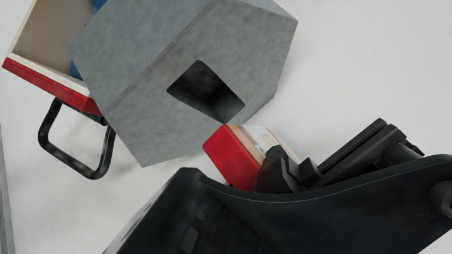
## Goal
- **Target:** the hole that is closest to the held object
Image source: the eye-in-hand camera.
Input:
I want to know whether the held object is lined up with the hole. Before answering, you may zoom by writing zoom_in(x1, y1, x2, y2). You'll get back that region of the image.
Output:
zoom_in(100, 20, 290, 210)
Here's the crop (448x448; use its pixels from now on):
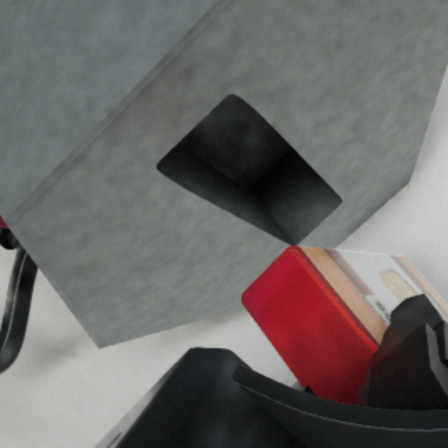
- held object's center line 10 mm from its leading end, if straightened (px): (361, 300)
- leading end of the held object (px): (337, 270)
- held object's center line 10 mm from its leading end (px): (361, 300)
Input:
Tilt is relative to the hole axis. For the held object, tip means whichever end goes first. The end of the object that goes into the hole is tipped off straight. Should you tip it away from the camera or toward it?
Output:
away
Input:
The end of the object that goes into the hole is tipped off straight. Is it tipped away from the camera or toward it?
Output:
toward
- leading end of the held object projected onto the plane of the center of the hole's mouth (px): (279, 201)
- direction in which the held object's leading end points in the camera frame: [-0.59, -0.73, 0.34]
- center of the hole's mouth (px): (272, 189)
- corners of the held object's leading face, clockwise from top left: (289, 239), (403, 253), (365, 288), (234, 297)
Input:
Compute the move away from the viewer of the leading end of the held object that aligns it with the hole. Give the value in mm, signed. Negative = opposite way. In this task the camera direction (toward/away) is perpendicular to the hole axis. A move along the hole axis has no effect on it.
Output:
-8.3
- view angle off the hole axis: 62°
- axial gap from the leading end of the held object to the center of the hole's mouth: 25.6 mm
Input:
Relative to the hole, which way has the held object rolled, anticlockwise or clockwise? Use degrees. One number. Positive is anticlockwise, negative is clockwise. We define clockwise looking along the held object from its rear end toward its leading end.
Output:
11
